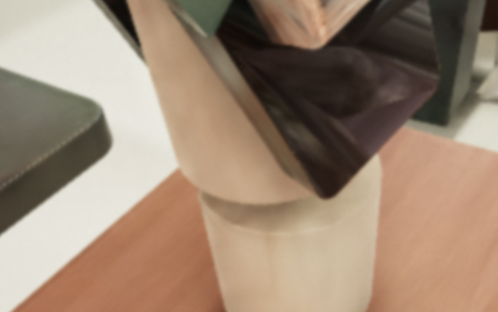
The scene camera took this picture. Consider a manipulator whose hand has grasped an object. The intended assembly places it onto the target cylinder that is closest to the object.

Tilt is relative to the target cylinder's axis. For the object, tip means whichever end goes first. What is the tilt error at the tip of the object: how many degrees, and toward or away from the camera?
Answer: 3° away from the camera
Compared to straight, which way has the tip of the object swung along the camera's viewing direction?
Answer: Away from the camera
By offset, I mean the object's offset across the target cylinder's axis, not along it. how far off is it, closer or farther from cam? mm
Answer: farther, 1.9 mm
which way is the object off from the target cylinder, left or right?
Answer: left
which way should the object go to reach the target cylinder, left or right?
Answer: right
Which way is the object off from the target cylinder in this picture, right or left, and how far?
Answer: Left, 2.1 mm
